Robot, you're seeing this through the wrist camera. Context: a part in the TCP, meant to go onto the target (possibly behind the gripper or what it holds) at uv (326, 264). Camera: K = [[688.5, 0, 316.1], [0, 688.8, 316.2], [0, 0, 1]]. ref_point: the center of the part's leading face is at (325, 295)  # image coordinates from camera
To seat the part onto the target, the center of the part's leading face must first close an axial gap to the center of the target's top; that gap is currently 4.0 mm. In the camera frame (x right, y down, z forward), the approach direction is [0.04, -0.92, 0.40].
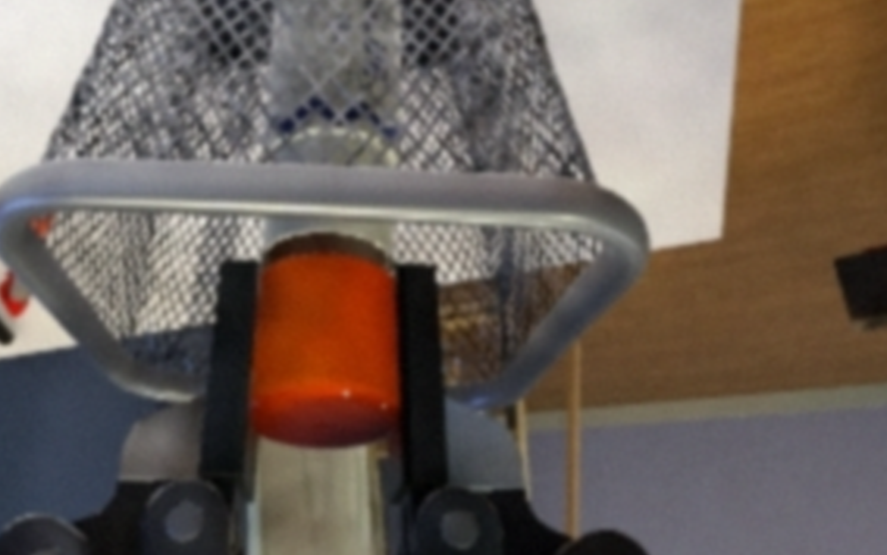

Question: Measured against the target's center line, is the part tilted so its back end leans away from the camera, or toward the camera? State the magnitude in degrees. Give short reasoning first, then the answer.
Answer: If it were straight, the part would be seen about 65° from end-on
It's seen about 59° from end-on
Its back end leans 65 - 59 = 6° toward the camera, so its leading end points away from the camera
Answer: 6 degrees toward
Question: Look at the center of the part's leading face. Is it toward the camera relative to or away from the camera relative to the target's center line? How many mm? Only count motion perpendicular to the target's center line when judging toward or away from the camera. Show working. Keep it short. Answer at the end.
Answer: Leading end at (325, 295), target at (326, 264)
Gap along the axis ≈ 4.0 mm
Pushed straight on, it lands at (326, 275)
Its miss has a component of 10.7 px away from the camera
Scale that way ≈ 2.56 px/mm
Offset = 10.7 / 2.56 = 4.2 mm
Answer: 4.2 mm away
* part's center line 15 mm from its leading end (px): (323, 371)
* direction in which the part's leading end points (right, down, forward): [0.03, -0.87, 0.50]
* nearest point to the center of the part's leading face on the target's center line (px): (326, 285)
